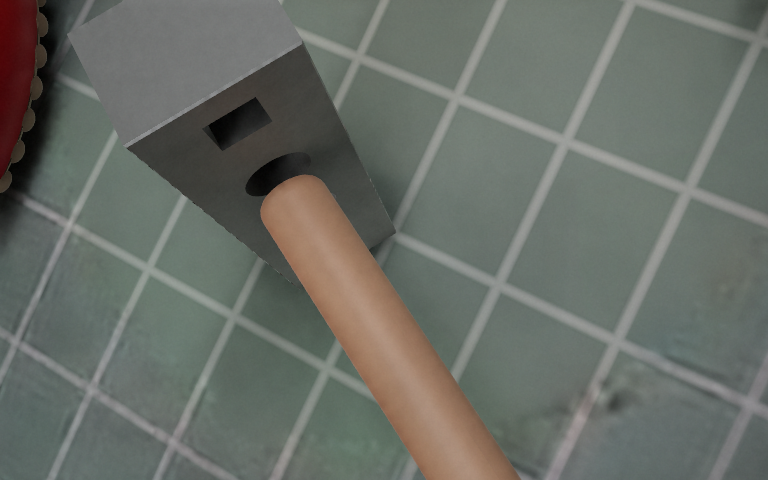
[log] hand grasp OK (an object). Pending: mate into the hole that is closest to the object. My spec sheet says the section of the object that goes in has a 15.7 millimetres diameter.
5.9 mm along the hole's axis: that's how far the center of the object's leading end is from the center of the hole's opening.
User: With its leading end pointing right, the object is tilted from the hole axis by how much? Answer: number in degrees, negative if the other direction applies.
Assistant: -3
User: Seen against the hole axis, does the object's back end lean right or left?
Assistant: right
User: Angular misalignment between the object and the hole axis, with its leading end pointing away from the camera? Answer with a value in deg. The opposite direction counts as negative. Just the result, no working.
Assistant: -1
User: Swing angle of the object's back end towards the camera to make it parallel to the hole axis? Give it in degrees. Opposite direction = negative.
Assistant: 1
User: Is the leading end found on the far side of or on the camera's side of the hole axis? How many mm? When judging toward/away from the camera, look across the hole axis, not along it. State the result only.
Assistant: 4.1 mm to the camera's side
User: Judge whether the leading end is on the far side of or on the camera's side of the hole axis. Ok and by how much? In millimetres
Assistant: 4.1 mm to the camera's side
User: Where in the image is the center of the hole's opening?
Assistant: (278, 174)
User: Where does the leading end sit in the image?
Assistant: (285, 190)
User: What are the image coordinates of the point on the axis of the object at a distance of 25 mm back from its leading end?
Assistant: (346, 283)
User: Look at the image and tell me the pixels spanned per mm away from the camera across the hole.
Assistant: 1.9
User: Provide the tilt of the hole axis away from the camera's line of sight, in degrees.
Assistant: 66
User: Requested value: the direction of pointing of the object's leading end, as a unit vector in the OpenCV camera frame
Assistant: [-0.54, -0.80, 0.27]
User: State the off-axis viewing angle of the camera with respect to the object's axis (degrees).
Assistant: 68
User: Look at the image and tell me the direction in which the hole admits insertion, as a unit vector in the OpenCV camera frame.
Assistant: [-0.49, -0.82, 0.29]
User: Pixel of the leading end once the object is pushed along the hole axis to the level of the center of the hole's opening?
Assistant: (273, 168)
